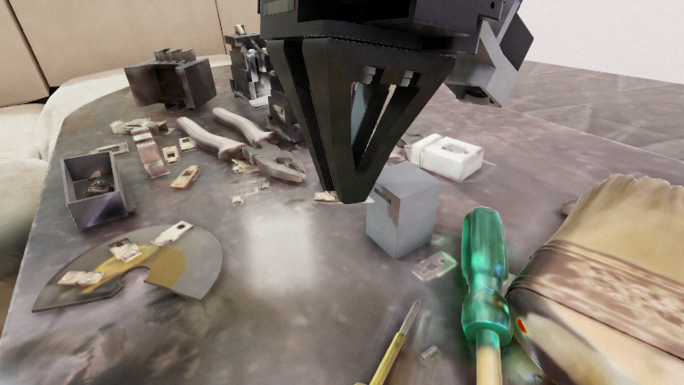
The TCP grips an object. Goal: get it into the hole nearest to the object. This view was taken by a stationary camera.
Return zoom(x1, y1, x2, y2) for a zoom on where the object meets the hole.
zoom(310, 150, 420, 260)
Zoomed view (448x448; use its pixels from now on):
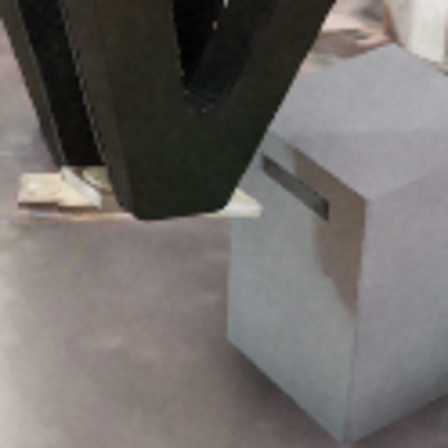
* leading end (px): (234, 193)
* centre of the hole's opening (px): (292, 185)
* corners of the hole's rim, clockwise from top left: (263, 153), (324, 200), (323, 217), (262, 170)
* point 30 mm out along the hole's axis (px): (113, 258)
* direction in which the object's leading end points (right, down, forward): [0.81, 0.05, 0.58]
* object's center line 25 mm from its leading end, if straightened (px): (79, 256)
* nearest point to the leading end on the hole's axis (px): (238, 207)
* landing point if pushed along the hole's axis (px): (289, 171)
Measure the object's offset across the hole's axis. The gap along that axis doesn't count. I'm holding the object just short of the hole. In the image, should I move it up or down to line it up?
down
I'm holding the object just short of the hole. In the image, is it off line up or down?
up
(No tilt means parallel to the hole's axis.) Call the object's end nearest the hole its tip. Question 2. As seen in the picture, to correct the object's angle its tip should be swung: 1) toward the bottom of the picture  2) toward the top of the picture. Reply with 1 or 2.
2
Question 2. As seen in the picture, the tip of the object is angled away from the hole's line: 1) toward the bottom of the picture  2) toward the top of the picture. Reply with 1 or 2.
1
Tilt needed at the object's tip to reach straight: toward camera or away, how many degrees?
Toward, 13°
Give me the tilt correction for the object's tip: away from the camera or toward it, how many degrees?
Toward the camera, 13°
